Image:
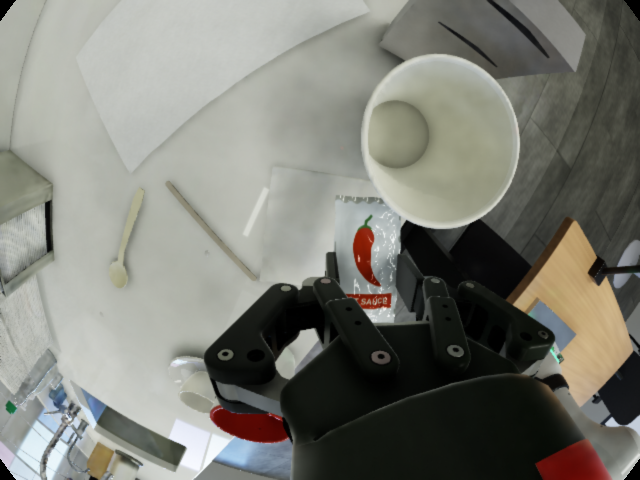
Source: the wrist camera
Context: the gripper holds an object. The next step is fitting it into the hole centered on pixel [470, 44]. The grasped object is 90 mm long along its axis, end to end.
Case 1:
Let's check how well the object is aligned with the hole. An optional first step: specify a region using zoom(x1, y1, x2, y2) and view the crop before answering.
zoom(140, 0, 520, 380)
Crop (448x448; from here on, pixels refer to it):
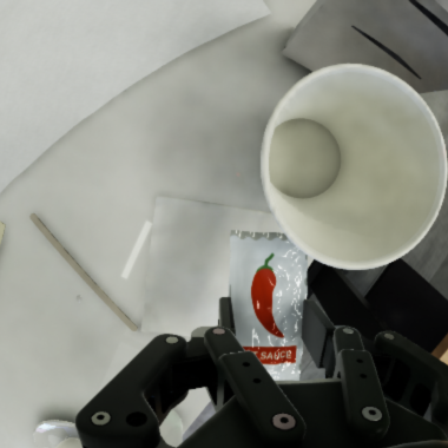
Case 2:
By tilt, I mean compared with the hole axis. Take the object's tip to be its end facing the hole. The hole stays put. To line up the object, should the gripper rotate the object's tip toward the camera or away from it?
Rotate the tip 14.0° toward the camera.
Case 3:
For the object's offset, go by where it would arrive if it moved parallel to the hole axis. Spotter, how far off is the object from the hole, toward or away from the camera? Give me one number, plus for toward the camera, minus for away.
-17.7 mm
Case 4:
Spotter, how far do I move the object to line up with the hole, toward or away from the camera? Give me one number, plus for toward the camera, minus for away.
+17.7 mm
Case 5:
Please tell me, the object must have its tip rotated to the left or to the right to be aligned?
To the right.
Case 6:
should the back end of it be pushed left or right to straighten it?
left
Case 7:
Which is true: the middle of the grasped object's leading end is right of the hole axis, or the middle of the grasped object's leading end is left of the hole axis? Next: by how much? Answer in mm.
left, 10.6 mm
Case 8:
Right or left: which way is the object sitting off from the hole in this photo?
left
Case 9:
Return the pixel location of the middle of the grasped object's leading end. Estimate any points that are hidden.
(270,231)
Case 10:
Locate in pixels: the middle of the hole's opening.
(389,51)
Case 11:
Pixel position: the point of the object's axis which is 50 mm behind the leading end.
(266,323)
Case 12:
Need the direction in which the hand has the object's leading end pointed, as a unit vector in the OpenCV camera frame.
[0.03, -1.00, -0.07]
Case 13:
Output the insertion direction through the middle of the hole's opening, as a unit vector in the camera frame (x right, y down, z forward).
[0.43, -0.82, -0.38]
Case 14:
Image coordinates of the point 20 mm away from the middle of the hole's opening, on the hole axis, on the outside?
(375,81)
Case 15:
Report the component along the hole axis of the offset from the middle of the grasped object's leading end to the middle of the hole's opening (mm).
114.9 mm
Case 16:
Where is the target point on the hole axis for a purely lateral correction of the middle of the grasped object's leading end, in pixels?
(285,247)
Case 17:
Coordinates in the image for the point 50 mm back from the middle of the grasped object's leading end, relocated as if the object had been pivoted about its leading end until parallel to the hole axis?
(228,305)
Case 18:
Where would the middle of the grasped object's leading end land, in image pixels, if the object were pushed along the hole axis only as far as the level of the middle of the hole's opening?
(364,55)
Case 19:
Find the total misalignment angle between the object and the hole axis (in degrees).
30.8°
